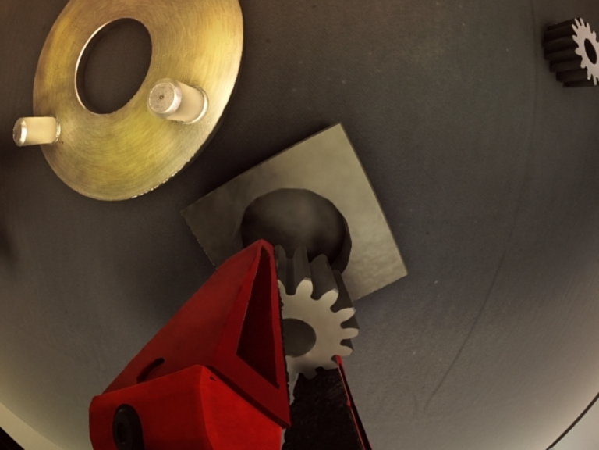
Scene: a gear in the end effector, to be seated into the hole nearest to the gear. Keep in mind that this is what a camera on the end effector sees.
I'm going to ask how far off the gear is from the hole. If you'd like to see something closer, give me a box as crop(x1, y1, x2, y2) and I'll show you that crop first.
crop(130, 160, 420, 450)
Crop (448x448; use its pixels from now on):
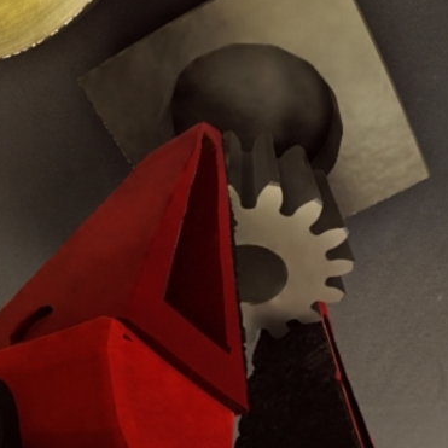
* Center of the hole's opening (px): [249, 135]
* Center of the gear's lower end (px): [245, 209]
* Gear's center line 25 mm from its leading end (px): [246, 274]
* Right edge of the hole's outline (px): [341, 142]
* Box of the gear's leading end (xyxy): [160, 129, 329, 275]
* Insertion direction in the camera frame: [0.01, -0.30, 0.95]
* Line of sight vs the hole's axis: 22 degrees
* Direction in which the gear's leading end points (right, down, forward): [-0.04, -0.28, 0.96]
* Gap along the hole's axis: 0.53 cm
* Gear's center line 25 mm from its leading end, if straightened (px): [240, 276]
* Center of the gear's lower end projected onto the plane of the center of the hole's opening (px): [246, 198]
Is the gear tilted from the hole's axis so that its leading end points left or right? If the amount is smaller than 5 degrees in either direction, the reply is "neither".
neither
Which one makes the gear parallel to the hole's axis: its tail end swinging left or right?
Left
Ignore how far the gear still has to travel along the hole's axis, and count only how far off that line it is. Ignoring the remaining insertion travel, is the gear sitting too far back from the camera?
Yes.
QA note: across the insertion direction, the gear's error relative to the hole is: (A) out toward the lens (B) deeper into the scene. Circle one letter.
B
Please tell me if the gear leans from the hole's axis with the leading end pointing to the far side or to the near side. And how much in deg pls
Far side, 1 degree
